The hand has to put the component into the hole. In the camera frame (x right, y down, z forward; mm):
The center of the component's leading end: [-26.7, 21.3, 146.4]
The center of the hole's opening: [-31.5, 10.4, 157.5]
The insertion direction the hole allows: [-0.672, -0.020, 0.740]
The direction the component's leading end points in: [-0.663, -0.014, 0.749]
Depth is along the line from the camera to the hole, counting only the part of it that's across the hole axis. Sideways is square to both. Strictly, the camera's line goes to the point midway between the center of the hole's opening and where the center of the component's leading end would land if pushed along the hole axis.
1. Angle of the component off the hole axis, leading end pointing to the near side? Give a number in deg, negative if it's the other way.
-1
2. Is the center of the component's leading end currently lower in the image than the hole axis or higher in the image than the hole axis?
Lower
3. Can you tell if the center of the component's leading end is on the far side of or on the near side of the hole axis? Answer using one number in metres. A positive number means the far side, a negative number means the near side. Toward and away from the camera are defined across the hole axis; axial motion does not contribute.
-0.0014
